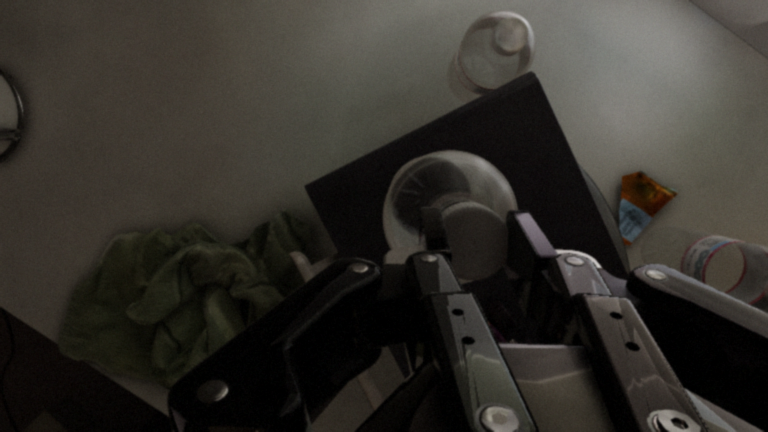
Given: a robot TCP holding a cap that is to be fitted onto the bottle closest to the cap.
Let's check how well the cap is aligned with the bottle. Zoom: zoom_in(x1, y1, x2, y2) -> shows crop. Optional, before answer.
zoom_in(390, 150, 520, 280)
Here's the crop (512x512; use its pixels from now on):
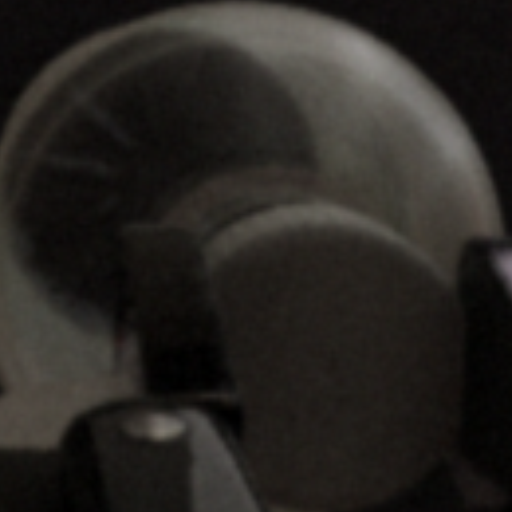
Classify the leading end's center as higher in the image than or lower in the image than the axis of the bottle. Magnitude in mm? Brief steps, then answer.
Leading end at [304, 346], bottle at [272, 307]
Gap along the axis ≈ 13.4 mm
Pushed straight on, it lands at [285, 324]
Its miss has a component of 17.6 px down in the image
Scale that way ≈ 9.61 px/mm
Offset = 17.6 / 9.61 = 1.8 mm
Answer: 1.8 mm lower
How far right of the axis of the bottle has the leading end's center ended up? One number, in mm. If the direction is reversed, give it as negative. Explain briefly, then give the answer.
Leading end at [304, 346], bottle at [272, 307]
Gap along the axis ≈ 13.4 mm
Pushed straight on, it lands at [285, 324]
Its miss has a component of 13.3 px right
Scale that way ≈ 9.76 px/mm
Offset = 13.3 / 9.76 = 1.4 mm
Answer: 1.4
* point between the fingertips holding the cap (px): [318, 326]
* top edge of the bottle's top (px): [275, 167]
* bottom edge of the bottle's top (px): [269, 444]
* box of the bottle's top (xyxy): [134, 168, 411, 442]
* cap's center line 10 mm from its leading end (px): [321, 364]
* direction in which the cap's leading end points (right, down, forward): [0.02, -0.11, 0.99]
